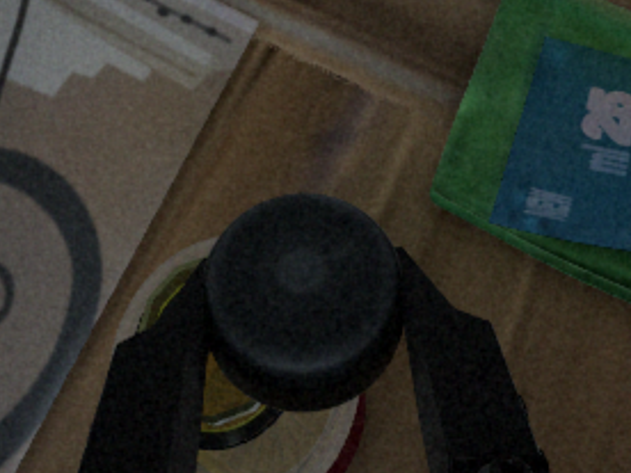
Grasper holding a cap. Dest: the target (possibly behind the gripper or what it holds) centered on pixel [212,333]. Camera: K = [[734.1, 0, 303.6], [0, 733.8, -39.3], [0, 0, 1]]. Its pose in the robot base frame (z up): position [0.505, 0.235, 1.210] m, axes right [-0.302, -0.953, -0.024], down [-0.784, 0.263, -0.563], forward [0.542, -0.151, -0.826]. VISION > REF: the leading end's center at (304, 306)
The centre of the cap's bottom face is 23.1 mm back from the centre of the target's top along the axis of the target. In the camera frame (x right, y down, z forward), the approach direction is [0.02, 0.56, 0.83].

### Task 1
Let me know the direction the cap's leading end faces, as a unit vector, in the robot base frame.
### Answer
[-0.32, 0.08, -0.94]
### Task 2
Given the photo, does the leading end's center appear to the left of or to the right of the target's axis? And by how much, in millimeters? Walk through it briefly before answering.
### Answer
Leading end at (304, 306), target at (212, 333)
Gap along the axis ≈ 23.1 mm
Pushed straight on, it lands at (306, 323)
Its miss has a component of 93.5 px right
Scale that way ≈ 4.3 px/mm
Offset = 93.5 / 4.3 = 21.7 mm
So: Right, 21.7 mm
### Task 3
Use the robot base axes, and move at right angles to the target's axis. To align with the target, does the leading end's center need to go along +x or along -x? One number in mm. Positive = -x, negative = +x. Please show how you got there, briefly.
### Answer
Move right ≈ -21.7 mm, along [-0.30, -0.95, 0.00]
Move toward the bottom of the picture ≈ 2.1 mm, along [-0.95, 0.30, 0.00]
x: -21.7 × -0.3 + 2.1 × -0.95 = 4.5 mm
So: -4.5
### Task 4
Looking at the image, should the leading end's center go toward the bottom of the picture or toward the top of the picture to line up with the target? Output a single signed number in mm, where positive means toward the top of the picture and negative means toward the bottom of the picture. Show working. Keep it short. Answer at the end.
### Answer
Leading end at (304, 306), target at (212, 333)
Gap along the axis ≈ 23.1 mm
Pushed straight on, it lands at (306, 323)
Its miss has a component of 10.1 px toward the top of the picture
Scale that way ≈ 4.78 px/mm
Offset = 10.1 / 4.78 = 2.1 mm
So: -2.1
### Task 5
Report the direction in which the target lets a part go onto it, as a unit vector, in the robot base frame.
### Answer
[0.00, 0.00, -1.00]
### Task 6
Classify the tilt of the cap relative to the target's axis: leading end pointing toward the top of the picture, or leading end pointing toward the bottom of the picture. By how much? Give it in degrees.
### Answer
Down, 19°
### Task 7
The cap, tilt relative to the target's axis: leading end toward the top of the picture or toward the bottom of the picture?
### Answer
Down
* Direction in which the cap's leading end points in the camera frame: [0.04, 0.80, 0.59]
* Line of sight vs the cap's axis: 29°
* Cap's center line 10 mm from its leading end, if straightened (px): (303, 297)
